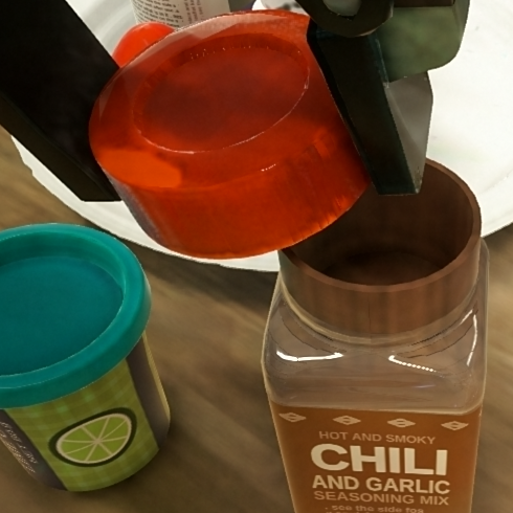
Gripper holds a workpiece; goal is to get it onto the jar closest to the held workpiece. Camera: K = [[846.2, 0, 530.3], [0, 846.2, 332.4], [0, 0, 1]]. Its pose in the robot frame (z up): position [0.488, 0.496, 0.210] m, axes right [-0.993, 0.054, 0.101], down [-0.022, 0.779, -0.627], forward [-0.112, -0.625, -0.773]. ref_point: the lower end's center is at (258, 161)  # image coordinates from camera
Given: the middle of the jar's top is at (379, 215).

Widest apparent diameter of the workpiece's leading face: 263 px
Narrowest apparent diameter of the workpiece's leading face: 168 px
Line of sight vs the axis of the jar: 46.7°
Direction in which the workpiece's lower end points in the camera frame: [0.12, 0.57, 0.81]
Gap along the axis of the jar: 8.5 mm
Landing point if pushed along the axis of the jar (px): (265, 198)
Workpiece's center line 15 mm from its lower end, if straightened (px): (243, 86)
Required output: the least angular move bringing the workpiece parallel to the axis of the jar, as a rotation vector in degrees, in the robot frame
[3, -13, 0]
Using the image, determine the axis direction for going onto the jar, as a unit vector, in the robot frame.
[0.00, 0.00, -1.00]
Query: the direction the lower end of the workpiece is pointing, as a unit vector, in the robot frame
[-0.22, -0.06, -0.97]
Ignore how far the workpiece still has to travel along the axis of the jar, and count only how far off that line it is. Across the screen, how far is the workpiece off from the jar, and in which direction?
19.5 mm to the left
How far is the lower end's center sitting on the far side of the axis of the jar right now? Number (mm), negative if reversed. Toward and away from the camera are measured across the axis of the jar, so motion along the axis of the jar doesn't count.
+6.8
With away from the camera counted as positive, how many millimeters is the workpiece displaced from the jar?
6.8 mm
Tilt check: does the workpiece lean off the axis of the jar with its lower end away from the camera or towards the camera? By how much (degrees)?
Away, 1.2°
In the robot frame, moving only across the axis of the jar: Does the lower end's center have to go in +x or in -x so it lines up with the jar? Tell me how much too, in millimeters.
-x, 20.4 mm
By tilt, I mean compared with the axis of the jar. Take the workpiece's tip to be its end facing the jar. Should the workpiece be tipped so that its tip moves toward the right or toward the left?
Its tip should move toward the left.
